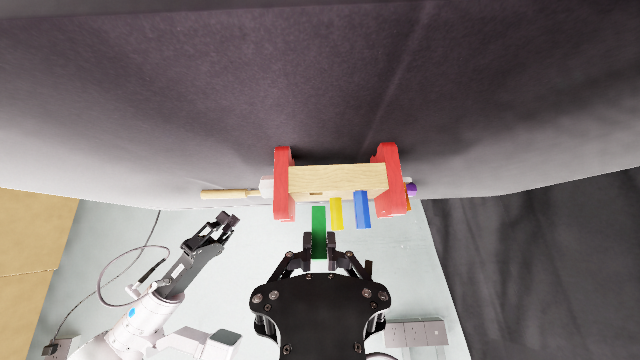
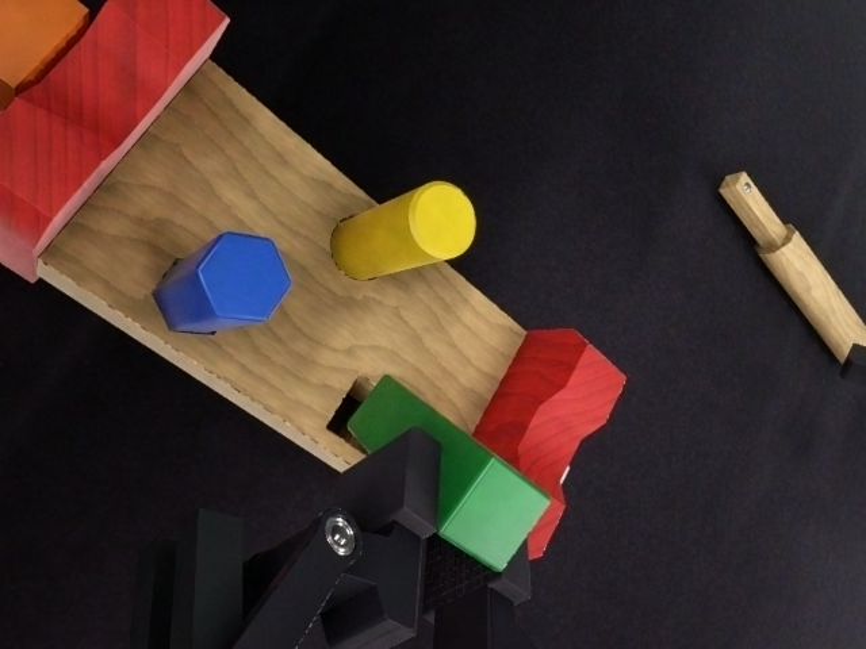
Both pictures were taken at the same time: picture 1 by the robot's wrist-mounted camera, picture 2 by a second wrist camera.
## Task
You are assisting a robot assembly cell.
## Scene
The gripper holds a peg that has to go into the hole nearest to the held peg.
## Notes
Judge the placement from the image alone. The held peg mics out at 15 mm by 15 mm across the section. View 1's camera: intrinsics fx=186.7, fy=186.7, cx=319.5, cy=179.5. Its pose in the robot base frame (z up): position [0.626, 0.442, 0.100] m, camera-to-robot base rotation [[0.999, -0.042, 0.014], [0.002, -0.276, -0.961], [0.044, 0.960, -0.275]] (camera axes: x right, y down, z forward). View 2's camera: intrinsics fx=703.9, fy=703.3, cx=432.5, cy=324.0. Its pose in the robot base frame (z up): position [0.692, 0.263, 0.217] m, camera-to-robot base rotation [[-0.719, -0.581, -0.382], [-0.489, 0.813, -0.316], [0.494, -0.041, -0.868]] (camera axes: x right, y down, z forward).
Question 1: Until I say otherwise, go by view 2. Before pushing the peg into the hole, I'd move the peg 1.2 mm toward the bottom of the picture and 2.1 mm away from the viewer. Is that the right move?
Not yet. Tilt the peg's tail end 14 deg toward the top of the picture and 4 deg away from the viewer, pivoting on its leading end. Then make that move, and slide it straight in.

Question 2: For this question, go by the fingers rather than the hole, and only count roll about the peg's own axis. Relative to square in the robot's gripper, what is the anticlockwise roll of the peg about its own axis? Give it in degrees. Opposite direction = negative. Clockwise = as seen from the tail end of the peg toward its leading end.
2

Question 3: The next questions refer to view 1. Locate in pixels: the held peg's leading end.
[318, 208]

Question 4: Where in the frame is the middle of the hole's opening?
[315, 194]

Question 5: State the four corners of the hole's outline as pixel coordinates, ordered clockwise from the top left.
[308, 192], [322, 192], [322, 195], [309, 195]

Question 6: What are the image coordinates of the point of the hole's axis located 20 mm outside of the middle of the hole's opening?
[316, 211]

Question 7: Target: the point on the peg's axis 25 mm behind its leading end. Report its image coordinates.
[318, 230]

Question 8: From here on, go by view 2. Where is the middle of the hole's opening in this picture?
[367, 417]

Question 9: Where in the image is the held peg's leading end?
[388, 415]

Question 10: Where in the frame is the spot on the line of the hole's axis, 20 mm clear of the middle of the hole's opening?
[404, 423]

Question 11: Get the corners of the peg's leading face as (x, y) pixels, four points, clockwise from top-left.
[384, 370], [432, 406], [393, 459], [343, 425]

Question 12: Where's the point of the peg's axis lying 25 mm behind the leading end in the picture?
[429, 453]

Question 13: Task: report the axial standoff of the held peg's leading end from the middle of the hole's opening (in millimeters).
15.9

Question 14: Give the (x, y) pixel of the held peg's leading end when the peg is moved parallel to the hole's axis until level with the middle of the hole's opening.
[360, 410]

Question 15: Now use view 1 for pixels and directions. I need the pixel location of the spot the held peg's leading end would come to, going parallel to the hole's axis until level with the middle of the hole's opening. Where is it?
[317, 193]

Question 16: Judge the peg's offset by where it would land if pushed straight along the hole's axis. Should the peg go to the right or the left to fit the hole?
It should go to the left.

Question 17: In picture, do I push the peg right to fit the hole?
No
